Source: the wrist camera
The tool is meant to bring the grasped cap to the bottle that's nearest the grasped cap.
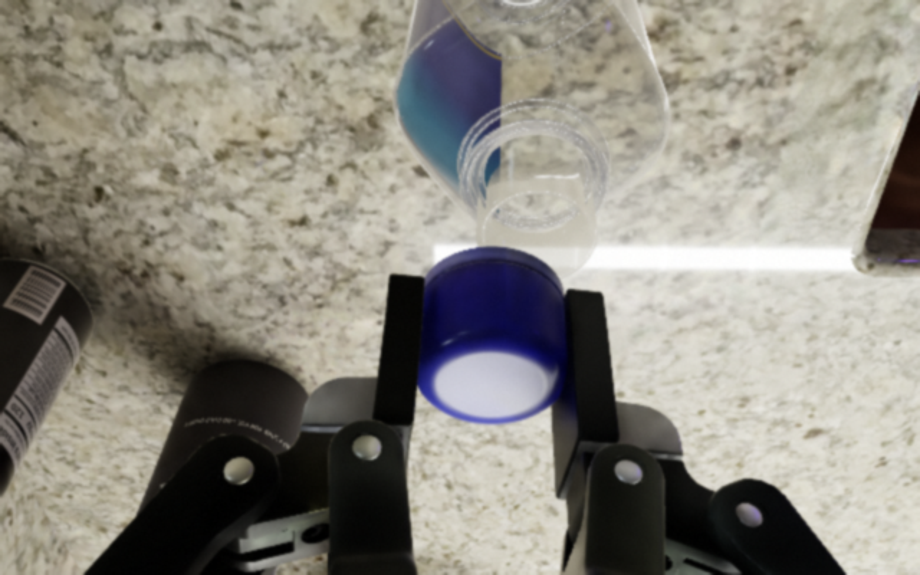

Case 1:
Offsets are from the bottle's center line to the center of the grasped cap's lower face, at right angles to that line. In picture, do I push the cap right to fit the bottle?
Yes
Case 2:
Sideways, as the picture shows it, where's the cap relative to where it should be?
Too far left
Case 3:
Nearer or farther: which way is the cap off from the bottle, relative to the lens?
Farther
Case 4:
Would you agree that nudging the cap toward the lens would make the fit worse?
No
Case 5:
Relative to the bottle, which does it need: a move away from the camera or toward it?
toward
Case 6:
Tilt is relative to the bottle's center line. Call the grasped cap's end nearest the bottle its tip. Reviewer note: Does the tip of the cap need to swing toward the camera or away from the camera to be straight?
The tip needs to swing 5° away from the camera.
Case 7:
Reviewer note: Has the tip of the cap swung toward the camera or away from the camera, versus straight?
The tip has swung 5° toward the camera.
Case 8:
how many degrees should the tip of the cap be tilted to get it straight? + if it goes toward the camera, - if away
-5°
